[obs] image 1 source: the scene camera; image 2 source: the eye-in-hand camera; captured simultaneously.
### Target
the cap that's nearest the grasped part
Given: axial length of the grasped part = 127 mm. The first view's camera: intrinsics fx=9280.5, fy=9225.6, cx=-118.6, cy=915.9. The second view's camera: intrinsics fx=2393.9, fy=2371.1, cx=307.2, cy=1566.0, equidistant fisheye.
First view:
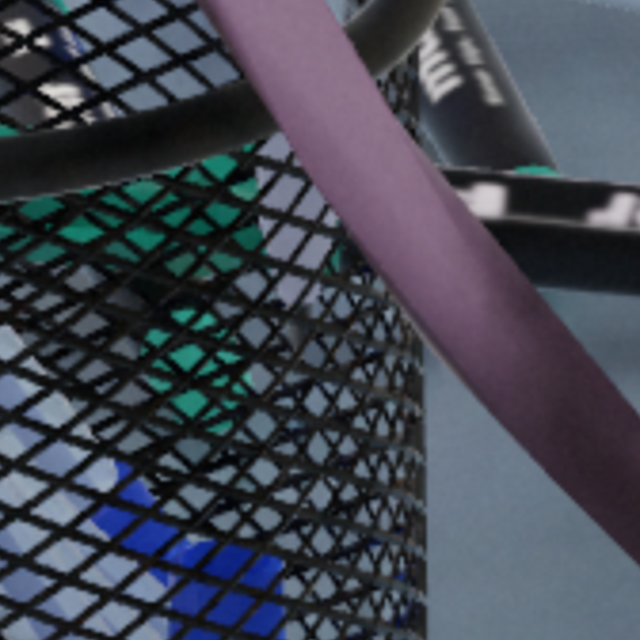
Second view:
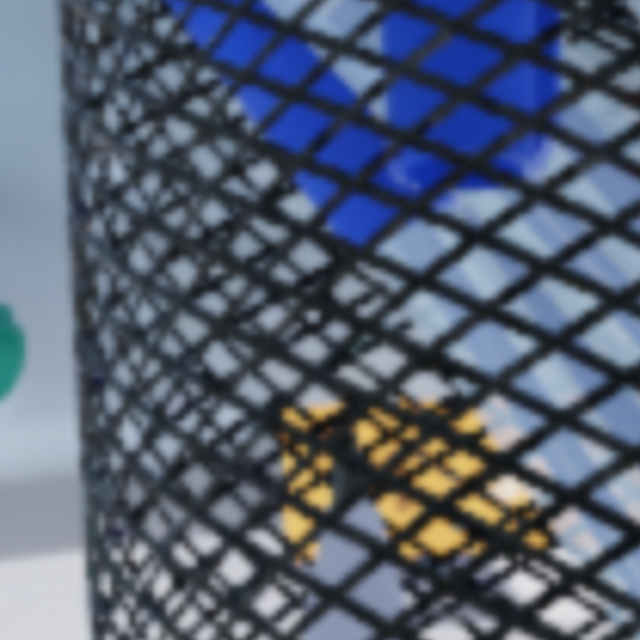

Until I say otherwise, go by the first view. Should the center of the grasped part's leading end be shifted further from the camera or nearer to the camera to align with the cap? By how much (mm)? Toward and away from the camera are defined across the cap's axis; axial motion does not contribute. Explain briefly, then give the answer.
The first view: leading end at (298, 360), cap at (225, 560)
The second view: leading end at (347, 416), cap at (464, 173)
Let g be the gap along the axis, d the offset away from the first view's camera, and s the offset to the right in the first view
s ≈ 6.6 mm
In the first view it looks 16.4 mm out along the axis: 0.9 g + 0.43 d = 16.4
In the second view it looks -7.6 mm across the axis (right is positive): -0.62 d - 0.79 s = -7.6
Solving: g = 16.4 mm, d = 3.8 mm
Answer: Nearer, 3.8 mm
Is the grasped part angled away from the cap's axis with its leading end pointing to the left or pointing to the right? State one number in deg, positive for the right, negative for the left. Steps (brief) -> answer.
Leading end at (298, 360)
10 mm back along its center line: (298, 252)
If it were straight, that would be at (295, 249)
The difference has a component of 2.7 px to the right
At about 12.2 px/mm, that's 2.7 / 12.2 = 0.2 mm
Its rear end leans asin(0.2 / 10) = 1° that way, so its leading end points to the left
Answer: -1
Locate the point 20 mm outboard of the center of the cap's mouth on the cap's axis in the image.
(218, 341)
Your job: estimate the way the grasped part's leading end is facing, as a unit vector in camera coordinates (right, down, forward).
[0.03, 0.86, 0.51]
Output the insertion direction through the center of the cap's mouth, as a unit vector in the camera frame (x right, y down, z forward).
[0.05, 0.88, 0.47]
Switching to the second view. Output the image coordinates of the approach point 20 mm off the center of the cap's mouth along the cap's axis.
(474, 472)
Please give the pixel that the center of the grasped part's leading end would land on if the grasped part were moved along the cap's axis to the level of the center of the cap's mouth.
(340, 171)
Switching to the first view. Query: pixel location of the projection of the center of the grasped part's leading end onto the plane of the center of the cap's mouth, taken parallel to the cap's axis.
(303, 537)
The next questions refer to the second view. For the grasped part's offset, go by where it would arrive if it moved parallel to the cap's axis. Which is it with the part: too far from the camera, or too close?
Too close to the camera, 0.8 mm.
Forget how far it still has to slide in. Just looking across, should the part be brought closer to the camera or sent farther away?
farther away
